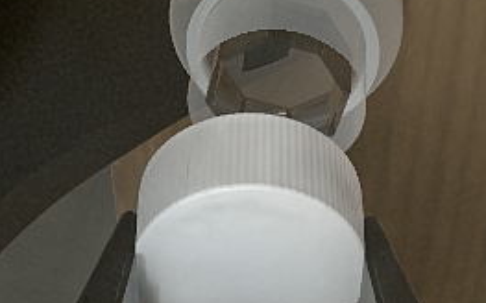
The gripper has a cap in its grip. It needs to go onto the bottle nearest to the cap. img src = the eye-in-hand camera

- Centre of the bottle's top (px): [277, 97]
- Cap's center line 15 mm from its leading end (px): [250, 263]
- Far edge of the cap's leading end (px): [242, 279]
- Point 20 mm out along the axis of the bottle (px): [270, 167]
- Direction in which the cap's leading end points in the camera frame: [-0.02, -0.64, 0.77]
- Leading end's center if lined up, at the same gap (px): [269, 177]
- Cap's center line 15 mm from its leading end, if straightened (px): [243, 263]
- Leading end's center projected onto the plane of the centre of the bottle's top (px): [260, 120]
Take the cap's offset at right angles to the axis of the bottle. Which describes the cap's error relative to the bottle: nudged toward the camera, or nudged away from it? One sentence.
It's nudged away from the camera.
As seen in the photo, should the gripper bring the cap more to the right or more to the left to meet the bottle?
It should bring it more to the right.
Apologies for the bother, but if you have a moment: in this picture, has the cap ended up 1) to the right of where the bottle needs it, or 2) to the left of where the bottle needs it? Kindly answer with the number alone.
2
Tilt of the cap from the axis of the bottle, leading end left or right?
Left
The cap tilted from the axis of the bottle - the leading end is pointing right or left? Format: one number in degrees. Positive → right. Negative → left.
-4
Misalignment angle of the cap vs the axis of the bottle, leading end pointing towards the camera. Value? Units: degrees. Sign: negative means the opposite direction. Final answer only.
0
